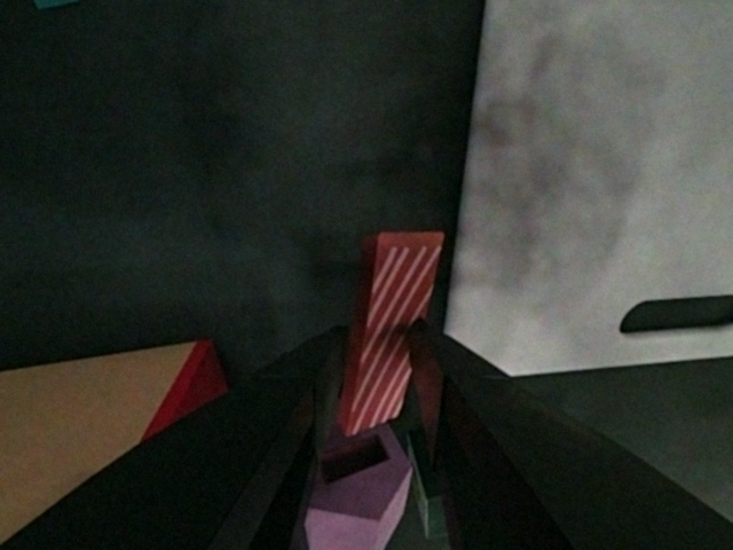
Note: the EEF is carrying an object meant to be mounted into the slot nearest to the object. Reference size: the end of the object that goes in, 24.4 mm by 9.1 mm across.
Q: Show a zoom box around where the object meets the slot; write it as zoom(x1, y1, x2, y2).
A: zoom(160, 120, 590, 550)
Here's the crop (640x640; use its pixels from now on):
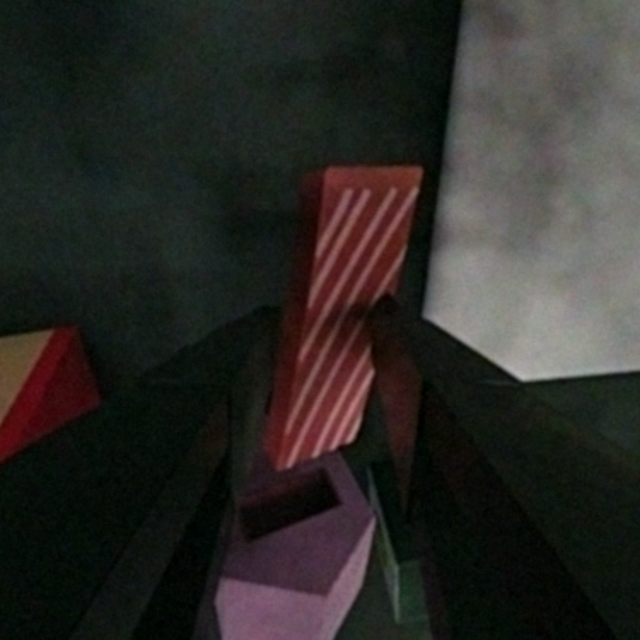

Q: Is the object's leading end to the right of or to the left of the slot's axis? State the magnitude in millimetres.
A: right, 4 mm

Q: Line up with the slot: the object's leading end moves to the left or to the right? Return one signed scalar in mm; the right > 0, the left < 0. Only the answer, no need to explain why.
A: -4

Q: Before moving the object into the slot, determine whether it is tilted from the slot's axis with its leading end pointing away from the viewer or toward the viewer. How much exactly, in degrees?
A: away, 1°

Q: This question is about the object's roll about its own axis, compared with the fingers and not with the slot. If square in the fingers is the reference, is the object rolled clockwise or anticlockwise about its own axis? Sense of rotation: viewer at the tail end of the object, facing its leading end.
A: anticlockwise

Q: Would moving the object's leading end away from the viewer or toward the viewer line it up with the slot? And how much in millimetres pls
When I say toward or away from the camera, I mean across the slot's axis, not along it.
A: toward, 2 mm

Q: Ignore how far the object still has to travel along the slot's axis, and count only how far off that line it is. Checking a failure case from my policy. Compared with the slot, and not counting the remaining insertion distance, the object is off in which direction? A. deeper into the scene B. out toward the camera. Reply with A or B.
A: A

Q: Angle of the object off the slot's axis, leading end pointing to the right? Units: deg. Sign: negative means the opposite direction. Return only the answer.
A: -4

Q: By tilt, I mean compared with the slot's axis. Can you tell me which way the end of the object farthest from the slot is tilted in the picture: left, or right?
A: Right

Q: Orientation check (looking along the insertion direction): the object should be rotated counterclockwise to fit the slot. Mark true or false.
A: False

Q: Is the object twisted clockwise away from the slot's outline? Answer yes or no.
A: No

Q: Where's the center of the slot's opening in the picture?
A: (289, 501)

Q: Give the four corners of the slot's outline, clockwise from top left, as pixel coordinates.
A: (237, 498), (322, 468), (340, 504), (249, 540)

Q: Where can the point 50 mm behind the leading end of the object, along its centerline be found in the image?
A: (341, 288)

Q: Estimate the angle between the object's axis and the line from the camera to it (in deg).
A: 40°

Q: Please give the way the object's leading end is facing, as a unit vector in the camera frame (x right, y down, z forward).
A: [-0.14, 0.91, 0.40]

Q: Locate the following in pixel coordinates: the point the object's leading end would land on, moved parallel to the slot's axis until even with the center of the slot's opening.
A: (304, 497)
